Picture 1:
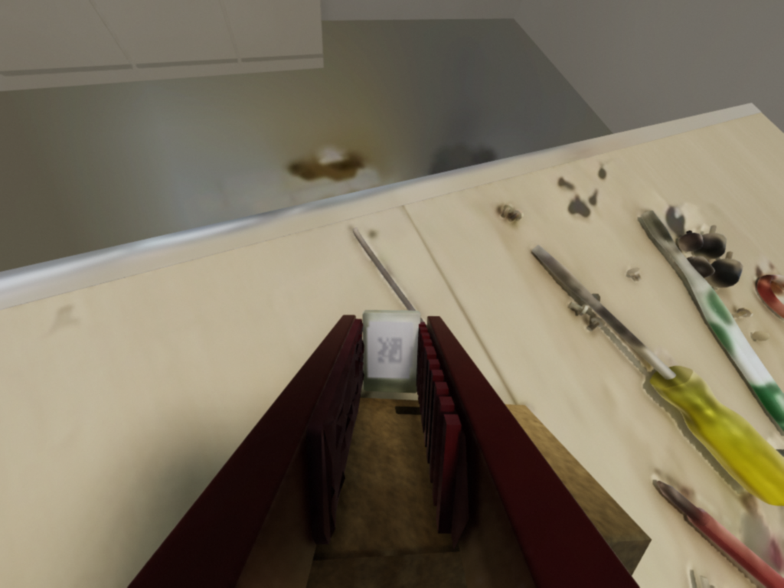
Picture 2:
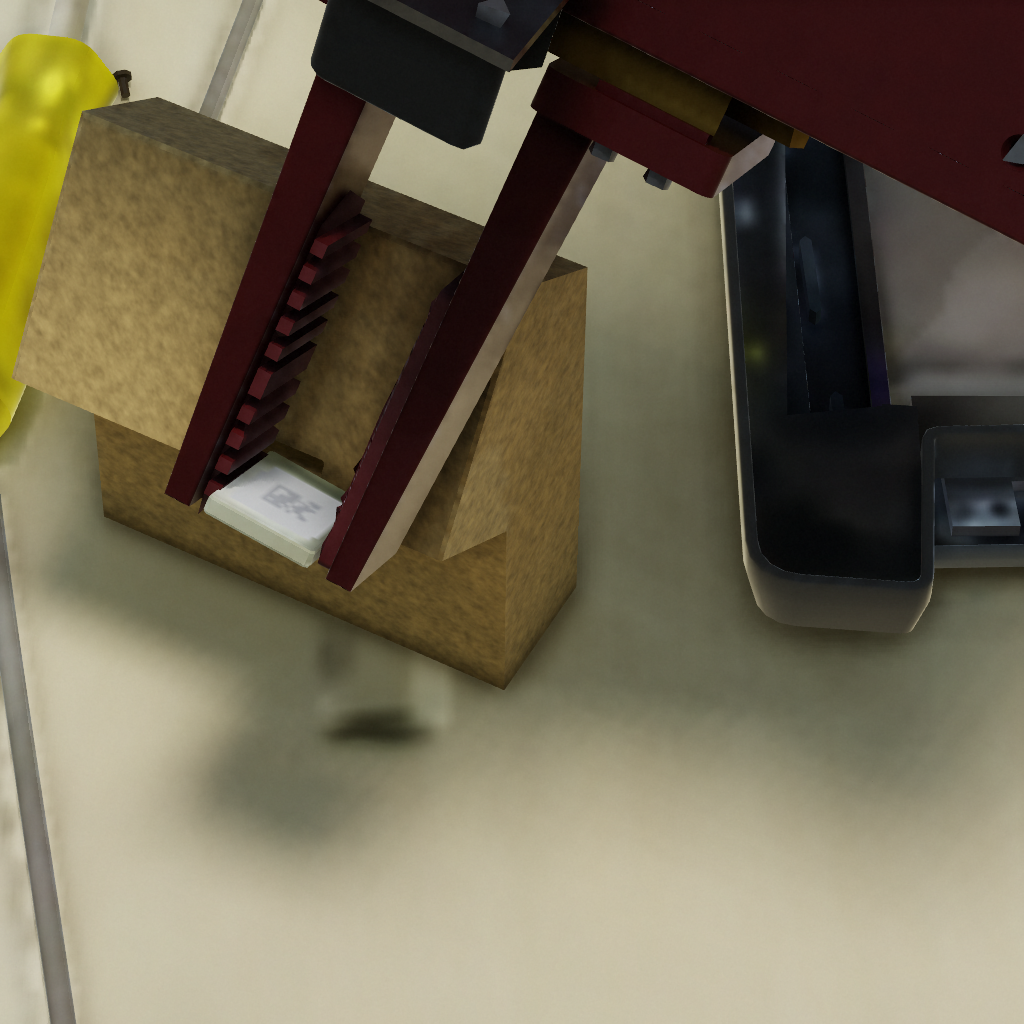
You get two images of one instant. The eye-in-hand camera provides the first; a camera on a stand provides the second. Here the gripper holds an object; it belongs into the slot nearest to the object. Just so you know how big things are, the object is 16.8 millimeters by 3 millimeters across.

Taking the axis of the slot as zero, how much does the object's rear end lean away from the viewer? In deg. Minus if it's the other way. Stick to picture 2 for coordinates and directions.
-4
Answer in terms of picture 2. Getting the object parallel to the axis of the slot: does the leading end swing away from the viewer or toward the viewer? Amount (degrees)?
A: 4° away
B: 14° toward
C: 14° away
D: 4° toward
D
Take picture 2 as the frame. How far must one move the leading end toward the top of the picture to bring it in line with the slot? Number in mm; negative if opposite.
7.1
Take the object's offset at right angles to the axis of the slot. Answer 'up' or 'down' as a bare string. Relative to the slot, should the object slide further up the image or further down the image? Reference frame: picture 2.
up
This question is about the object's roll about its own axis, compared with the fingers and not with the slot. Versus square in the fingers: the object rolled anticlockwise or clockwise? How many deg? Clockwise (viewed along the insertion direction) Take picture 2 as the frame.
1° clockwise
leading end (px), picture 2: [317, 485]
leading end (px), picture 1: [390, 390]
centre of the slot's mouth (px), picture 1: [421, 410]
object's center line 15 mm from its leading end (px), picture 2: [283, 511]
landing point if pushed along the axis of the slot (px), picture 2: [340, 476]
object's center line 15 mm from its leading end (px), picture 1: [391, 345]
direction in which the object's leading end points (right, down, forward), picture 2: [0.28, -0.25, 0.93]
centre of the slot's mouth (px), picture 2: [269, 451]
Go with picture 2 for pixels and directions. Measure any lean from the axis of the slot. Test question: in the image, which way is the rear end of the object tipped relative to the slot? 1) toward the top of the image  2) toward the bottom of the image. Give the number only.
2
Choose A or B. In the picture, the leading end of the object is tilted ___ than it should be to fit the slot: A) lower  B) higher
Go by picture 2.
B
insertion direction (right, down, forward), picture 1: [-0.15, 0.96, 0.24]
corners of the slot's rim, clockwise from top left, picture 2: [221, 417], [325, 461], [318, 484], [214, 440]
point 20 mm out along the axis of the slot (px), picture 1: [432, 356]
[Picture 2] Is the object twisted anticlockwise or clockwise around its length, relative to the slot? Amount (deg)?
9° clockwise
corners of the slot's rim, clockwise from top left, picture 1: [394, 406], [444, 408], [448, 415], [396, 414]
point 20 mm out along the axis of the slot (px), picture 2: [207, 474]
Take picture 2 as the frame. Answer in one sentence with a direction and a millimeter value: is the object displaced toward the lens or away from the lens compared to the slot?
It is displaced 9.4 mm toward the lens.
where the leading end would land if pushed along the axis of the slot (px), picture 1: [386, 411]
